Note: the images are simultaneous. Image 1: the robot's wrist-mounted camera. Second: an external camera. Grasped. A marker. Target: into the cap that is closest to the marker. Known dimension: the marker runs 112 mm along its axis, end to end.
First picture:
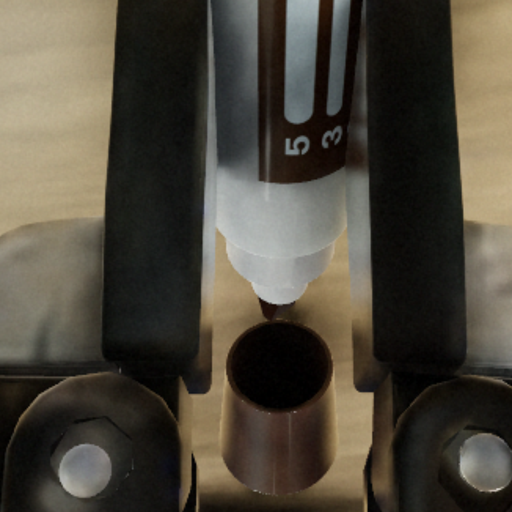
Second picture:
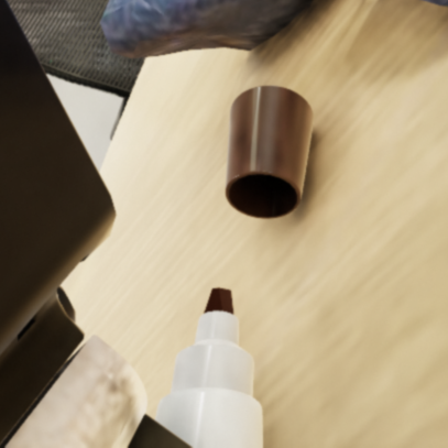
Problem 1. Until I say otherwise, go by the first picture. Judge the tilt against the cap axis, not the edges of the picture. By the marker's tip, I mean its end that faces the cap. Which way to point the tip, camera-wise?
Away from the camera.
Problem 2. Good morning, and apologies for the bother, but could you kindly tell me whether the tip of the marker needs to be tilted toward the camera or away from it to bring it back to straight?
Away
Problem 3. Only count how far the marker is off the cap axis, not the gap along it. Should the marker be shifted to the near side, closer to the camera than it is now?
No
